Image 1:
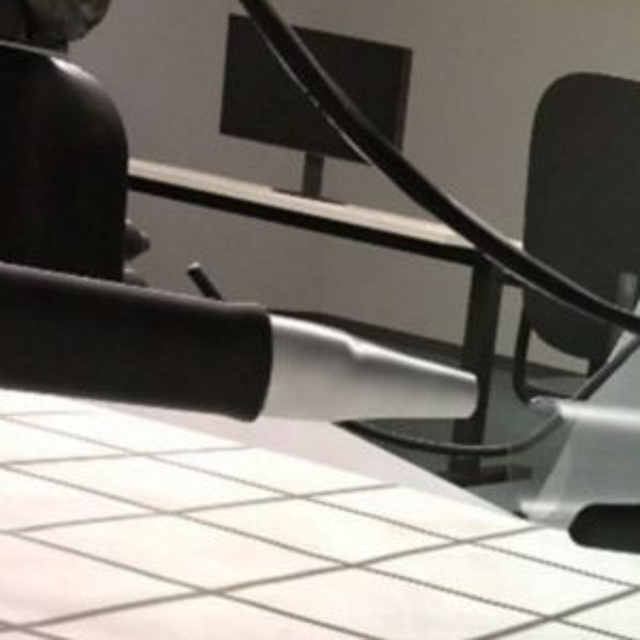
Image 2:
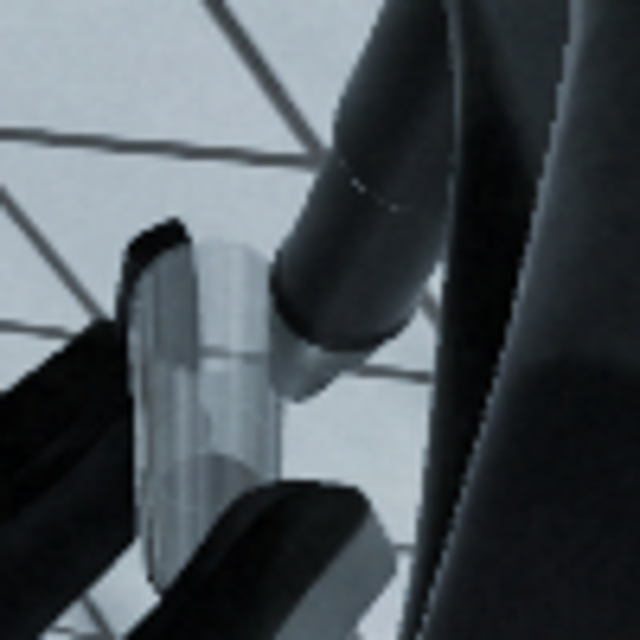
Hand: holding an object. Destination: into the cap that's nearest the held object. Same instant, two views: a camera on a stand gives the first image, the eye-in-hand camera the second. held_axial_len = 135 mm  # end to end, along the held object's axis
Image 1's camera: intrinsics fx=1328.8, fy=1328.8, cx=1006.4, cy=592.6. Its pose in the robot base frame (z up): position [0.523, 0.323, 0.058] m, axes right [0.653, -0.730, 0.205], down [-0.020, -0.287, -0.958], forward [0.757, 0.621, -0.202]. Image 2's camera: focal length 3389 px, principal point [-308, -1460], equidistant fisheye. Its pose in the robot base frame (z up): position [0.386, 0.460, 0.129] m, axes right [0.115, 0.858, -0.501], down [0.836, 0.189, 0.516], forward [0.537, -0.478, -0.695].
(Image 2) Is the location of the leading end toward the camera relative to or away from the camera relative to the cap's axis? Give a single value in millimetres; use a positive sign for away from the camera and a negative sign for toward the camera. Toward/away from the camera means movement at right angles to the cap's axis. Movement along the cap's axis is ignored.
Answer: -6.0

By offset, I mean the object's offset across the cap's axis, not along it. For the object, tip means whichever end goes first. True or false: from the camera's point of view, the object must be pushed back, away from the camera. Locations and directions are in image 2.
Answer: True

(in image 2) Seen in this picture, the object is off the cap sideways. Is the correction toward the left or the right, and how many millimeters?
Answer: Toward the left, 5.3 mm

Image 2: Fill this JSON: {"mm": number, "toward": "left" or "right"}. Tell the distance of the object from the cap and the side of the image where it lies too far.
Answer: {"mm": 5.3, "toward": "right"}

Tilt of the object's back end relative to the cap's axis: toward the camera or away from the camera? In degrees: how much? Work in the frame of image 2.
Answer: 5 degrees toward

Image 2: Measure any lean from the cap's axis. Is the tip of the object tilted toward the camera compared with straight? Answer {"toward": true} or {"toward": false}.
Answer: {"toward": false}

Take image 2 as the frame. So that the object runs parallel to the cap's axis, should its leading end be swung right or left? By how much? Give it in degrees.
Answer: 9 degrees right

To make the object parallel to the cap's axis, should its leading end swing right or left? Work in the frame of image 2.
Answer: right
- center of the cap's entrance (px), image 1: [538, 459]
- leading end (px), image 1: [473, 396]
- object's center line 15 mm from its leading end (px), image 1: [264, 365]
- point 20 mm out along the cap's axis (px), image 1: [267, 441]
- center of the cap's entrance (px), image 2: [209, 306]
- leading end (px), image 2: [296, 376]
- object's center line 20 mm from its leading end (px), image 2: [360, 254]
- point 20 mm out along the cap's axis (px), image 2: [209, 152]
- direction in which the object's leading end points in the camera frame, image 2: [-0.03, 0.78, 0.63]
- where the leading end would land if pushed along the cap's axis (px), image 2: [295, 392]
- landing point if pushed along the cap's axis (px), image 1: [499, 398]

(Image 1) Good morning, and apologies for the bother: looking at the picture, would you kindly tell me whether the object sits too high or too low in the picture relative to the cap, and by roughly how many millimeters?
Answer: Too high, by 4.6 mm

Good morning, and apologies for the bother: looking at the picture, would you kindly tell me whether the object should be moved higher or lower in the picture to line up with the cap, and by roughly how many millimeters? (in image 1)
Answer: Lower, by 4.6 mm
